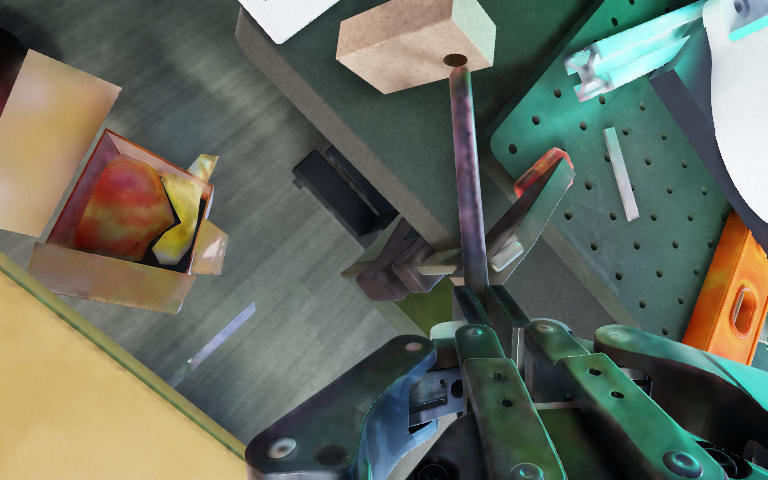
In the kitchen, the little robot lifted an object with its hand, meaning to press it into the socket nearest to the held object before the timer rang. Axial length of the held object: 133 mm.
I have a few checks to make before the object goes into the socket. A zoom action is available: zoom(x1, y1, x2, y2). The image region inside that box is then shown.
zoom(420, 30, 530, 140)
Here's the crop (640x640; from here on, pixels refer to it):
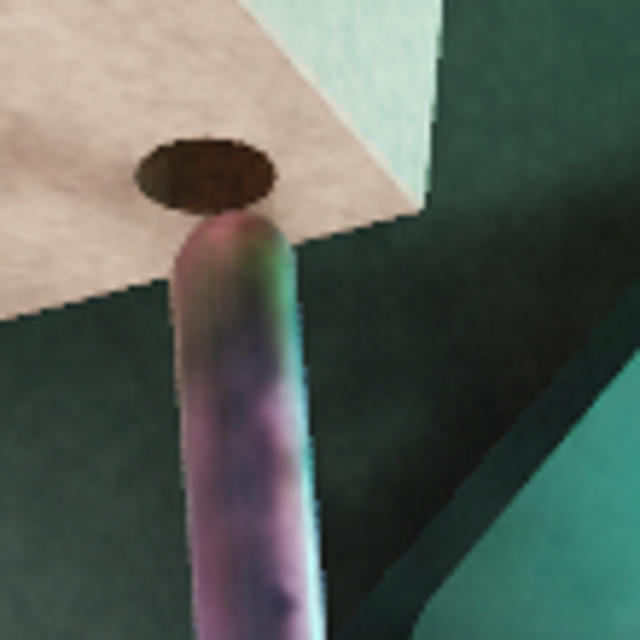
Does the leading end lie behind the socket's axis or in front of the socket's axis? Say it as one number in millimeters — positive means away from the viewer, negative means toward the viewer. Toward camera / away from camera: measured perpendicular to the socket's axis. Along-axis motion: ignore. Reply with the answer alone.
+4.4
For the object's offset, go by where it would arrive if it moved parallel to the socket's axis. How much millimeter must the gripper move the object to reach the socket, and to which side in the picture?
2.3 mm to the left
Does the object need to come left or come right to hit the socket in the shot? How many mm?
Left, 2.3 mm
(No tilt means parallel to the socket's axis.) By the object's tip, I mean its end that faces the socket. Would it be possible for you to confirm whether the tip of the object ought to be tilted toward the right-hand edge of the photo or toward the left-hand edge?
It ought to be tilted toward the right-hand edge.
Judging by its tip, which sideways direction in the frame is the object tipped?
Left
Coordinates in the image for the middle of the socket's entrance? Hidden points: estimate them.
(205,176)
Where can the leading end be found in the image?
(230,238)
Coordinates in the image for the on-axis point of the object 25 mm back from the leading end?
(253,539)
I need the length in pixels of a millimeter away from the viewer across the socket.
7.6
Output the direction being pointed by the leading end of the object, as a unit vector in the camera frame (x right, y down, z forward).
[-0.03, -0.97, 0.23]
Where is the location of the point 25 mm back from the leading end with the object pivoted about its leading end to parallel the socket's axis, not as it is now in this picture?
(199,550)
